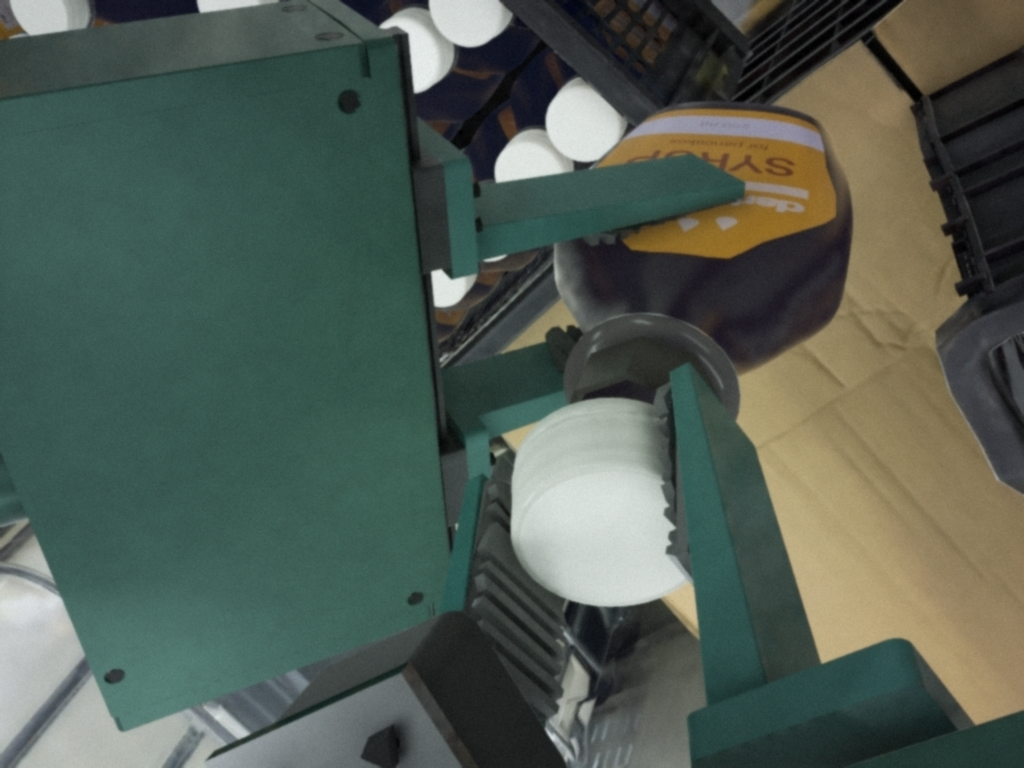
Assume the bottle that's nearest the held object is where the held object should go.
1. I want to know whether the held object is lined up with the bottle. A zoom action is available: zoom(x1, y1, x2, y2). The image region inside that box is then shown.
zoom(440, 270, 790, 620)
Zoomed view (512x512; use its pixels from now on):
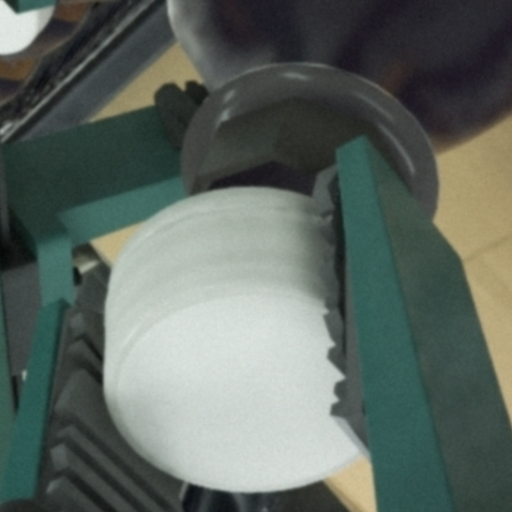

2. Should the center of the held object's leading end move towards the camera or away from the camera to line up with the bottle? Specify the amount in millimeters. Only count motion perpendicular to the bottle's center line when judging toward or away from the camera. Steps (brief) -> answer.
Leading end at [247, 295], bottle at [283, 247]
Gap along the axis ≈ 12.2 mm
Pushed straight on, it lands at [267, 241]
Its miss has a component of 0.1 px towards the camera
Scale that way ≈ 5.63 px/mm
Offset = 0.1 / 5.63 = 0.0 mm
So: 0.0 mm

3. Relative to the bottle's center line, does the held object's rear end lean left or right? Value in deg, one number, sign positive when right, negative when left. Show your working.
Leading end at [247, 295]
10 mm back along its center line: [249, 347]
If it were straight, that would be at [228, 342]
The difference has a component of 21.1 px right
At about 7.93 px/mm, that's 21.1 / 7.93 = 2.7 mm
Its rear end leans asin(2.7 / 10) = 16° that way, so its leading end points left
So: 16

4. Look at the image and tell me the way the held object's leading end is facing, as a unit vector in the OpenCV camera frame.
[0.05, -0.59, 0.80]

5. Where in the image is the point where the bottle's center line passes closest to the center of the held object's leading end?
[263, 301]
